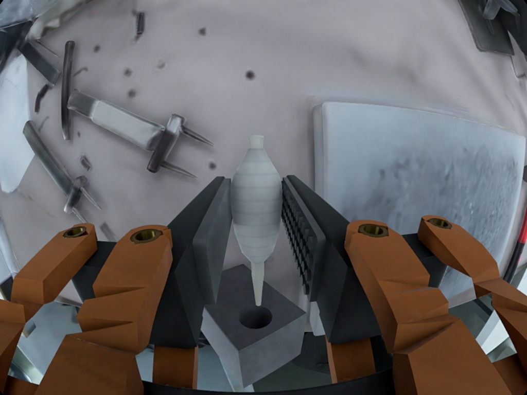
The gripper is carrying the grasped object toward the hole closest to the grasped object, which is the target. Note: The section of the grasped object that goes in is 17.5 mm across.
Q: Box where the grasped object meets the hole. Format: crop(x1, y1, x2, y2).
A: crop(180, 170, 380, 370)
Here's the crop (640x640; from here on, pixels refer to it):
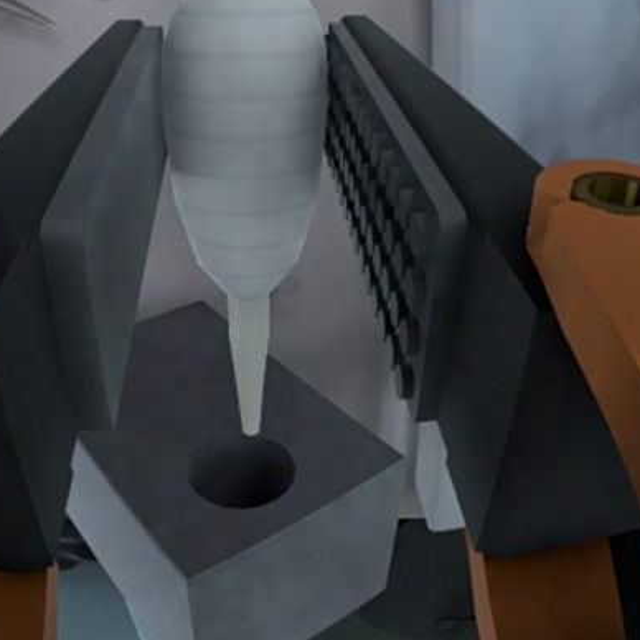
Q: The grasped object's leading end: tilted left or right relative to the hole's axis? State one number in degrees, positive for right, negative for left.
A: 0
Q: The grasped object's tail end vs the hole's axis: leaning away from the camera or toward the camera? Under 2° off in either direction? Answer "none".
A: away
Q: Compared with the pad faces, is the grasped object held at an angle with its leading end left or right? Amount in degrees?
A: 0°
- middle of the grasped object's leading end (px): [251, 430]
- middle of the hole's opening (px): [241, 469]
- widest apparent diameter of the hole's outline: 108 px
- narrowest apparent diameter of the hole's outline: 74 px
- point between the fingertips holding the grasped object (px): [243, 90]
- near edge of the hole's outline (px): [241, 509]
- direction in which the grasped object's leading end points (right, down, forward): [0.01, 0.99, 0.17]
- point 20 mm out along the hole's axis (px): [238, 389]
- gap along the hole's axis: 10.3 mm
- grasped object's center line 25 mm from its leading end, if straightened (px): [249, 316]
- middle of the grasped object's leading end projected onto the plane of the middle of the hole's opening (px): [251, 469]
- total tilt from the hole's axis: 6°
